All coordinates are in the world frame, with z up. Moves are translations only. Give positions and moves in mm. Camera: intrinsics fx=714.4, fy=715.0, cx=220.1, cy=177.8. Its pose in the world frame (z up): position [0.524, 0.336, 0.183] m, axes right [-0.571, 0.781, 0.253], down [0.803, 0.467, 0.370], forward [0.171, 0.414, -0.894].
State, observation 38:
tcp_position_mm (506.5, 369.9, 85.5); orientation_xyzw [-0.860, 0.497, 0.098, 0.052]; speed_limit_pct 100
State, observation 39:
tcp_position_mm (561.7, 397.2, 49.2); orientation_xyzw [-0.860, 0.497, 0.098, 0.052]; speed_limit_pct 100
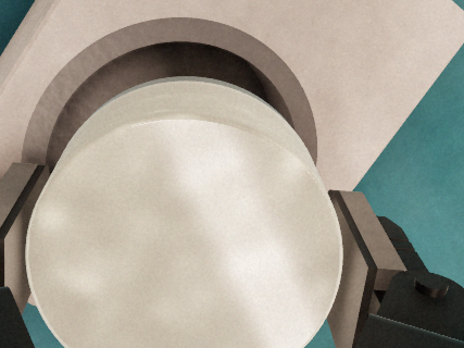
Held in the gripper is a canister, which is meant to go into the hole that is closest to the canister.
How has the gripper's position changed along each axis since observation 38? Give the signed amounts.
(55.2, 27.3, -36.3)
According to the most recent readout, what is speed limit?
100%
